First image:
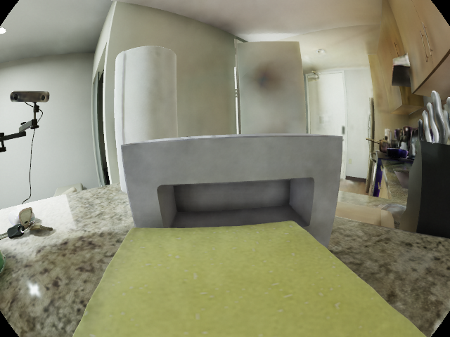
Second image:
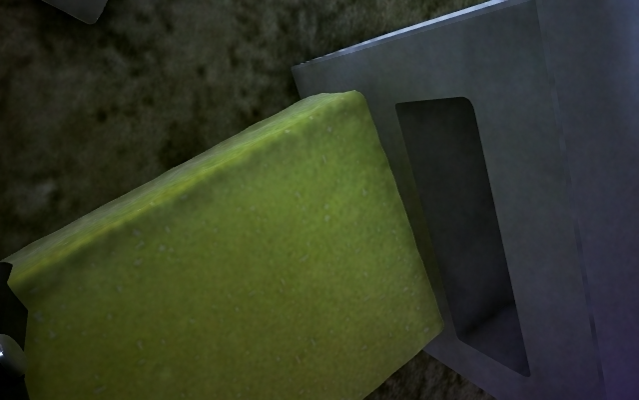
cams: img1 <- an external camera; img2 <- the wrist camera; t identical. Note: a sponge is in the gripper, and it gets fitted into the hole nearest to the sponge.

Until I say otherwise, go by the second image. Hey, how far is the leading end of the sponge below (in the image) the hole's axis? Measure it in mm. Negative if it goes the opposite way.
-15.8
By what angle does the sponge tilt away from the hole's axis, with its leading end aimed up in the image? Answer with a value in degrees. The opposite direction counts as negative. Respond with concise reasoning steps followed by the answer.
Leading end at (386, 211)
50 mm back along its center line: (218, 328)
If it were straight, that would be at (205, 305)
The difference has a component of 26.3 px down in the image
At about 4.56 px/mm, that's 26.3 / 4.56 = 5.8 mm
Its rear end leans asin(5.8 / 50) = 7° that way, so its leading end points up in the image
Answer: +7
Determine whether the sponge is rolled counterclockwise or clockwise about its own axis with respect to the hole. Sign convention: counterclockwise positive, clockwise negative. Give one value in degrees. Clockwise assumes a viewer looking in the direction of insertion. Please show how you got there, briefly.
Across its leading end, its midline runs from (338, 88) to (424, 311)
Matched to the hole, that would run from (334, 89) to (428, 313)
So it's rolled about 3° clockwise
Answer: -3
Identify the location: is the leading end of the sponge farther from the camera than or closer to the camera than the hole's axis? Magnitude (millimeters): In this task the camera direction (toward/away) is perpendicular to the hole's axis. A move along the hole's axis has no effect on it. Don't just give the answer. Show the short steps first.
The second image: leading end at (386, 211), hole at (463, 240)
The first image: leading end at (215, 247), hole at (240, 209)
Let g be the gap along the axis, d the offset away from the second image's camera, and s the offset downward in the second image
s ≈ -15.8 mm
In the second image it looks 12.3 mm out along the axis: 0.83 g + 0.55 d + 0.04 s = 12.3
In the first image it looks 12.3 mm out along the axis: 0.43 g + 0.88 d - 0.2 s = 12.3
Solving: g = 12.9 mm, d = 4.1 mm
Answer: farther, 4.1 mm
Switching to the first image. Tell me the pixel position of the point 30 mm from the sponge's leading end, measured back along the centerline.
(228, 302)
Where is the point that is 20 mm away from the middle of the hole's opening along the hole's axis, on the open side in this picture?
(247, 232)
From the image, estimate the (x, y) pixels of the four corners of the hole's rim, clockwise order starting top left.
(156, 185), (315, 175), (309, 225), (165, 237)
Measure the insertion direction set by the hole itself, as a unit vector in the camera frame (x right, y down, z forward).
[-0.05, -0.20, 0.98]
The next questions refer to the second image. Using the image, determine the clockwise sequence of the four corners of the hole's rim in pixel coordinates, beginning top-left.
(393, 102), (471, 96), (534, 382), (457, 339)
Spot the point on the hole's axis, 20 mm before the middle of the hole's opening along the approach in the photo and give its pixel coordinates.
(401, 276)
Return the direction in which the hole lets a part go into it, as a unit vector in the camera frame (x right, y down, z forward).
[0.84, -0.40, 0.36]
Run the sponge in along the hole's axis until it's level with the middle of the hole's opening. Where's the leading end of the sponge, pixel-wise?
(424, 192)
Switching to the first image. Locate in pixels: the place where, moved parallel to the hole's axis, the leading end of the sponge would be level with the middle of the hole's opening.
(215, 231)
